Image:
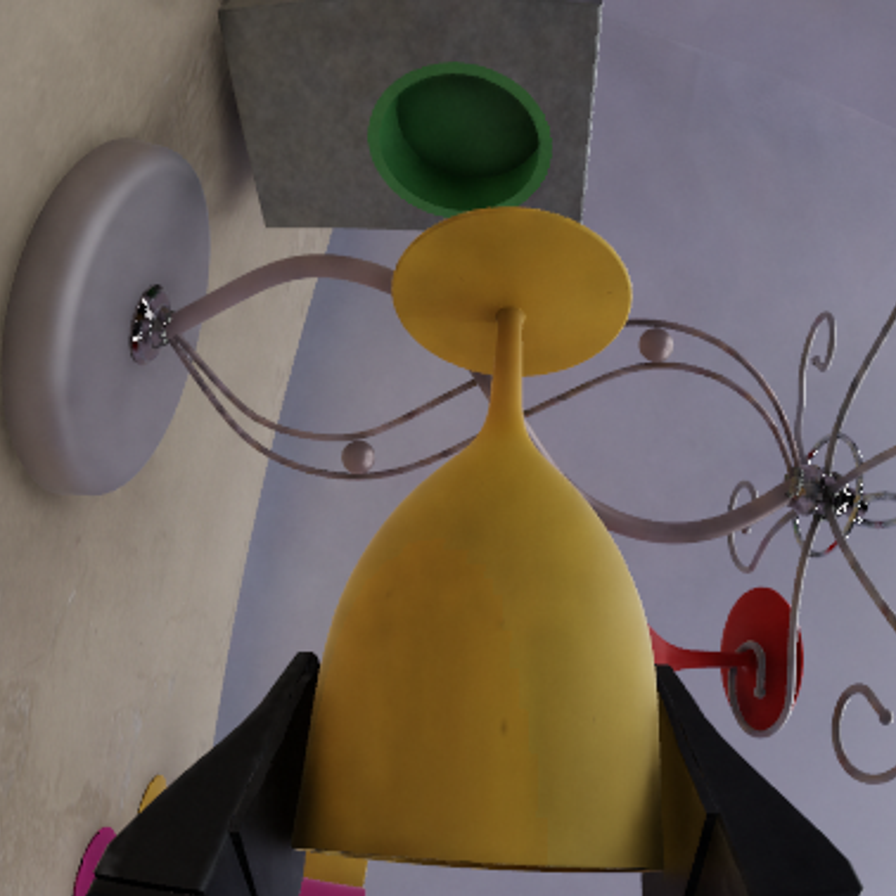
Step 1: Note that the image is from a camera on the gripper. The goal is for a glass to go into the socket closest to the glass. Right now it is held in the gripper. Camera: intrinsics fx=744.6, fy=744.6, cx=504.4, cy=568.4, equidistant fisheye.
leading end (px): (511, 296)
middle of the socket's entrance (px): (458, 145)
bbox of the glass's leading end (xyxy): [393, 204, 631, 369]
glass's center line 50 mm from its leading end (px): (503, 423)
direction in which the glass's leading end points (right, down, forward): [0.05, -0.91, 0.40]
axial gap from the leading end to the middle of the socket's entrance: 143.2 mm
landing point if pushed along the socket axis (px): (551, 110)
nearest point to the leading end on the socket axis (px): (385, 336)
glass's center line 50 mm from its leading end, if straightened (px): (488, 410)
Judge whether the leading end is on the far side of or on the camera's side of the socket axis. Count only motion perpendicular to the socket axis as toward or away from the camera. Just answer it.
camera's side
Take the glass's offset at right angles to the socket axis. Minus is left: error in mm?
36.5 mm
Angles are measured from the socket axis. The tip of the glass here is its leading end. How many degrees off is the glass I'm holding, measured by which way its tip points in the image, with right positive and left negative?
-6°
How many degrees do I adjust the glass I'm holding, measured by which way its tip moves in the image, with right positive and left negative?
6°
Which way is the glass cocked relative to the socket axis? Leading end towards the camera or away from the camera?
towards
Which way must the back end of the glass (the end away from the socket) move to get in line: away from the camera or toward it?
Toward it
